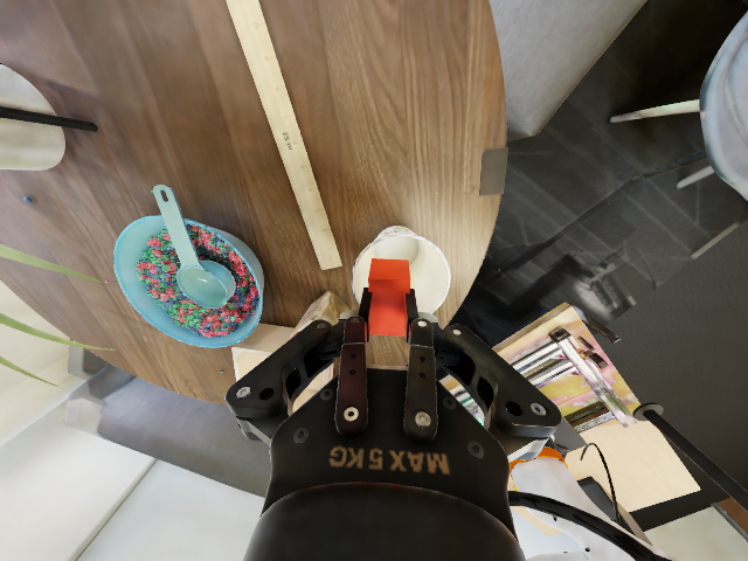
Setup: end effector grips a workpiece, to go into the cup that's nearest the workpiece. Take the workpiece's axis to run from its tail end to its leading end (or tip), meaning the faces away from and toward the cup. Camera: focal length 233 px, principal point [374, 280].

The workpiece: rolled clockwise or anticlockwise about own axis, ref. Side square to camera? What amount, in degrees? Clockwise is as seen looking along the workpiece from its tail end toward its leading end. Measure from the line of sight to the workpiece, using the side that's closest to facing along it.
1° anticlockwise
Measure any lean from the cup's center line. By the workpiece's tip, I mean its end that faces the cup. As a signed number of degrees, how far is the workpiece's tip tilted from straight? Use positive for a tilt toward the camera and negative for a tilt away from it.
+11°
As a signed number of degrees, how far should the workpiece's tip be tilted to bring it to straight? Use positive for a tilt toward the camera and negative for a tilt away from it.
-11°
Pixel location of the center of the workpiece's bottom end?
[389, 287]
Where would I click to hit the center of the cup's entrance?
[400, 282]
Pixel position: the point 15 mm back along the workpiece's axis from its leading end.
[389, 298]
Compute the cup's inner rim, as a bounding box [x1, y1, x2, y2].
[354, 236, 447, 321]
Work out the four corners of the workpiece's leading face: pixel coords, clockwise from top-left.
[371, 258], [409, 258], [405, 312], [373, 311]
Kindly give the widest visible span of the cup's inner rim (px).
94
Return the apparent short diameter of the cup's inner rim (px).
85
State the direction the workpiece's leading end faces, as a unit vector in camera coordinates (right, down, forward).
[0.07, -0.57, 0.82]
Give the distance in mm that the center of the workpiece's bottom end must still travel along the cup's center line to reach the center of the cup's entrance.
Can't tell exactly from this far: probably 0 to 13 mm. A closer look would help.
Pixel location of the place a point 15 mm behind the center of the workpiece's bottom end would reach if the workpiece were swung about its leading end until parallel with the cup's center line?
[389, 295]
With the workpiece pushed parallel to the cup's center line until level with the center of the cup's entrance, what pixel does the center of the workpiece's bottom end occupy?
[389, 283]
